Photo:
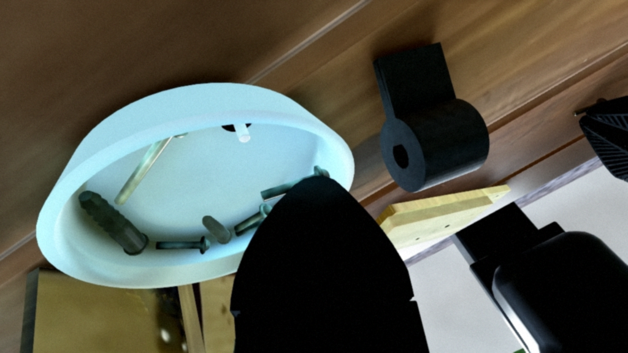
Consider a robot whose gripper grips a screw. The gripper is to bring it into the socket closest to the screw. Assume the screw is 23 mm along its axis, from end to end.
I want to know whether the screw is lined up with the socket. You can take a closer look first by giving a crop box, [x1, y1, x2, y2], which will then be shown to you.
[230, 130, 440, 340]
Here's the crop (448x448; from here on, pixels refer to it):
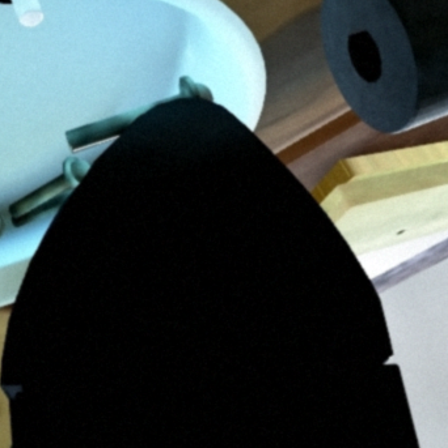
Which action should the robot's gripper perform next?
Move the screw 1.7 mm down in the image. Then slide it straight in.
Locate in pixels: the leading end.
(211, 94)
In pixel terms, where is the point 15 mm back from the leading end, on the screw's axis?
(118, 125)
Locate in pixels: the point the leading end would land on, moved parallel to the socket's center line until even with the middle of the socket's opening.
(361, 44)
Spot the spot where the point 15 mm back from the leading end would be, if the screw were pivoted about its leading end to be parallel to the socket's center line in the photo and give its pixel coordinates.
(118, 126)
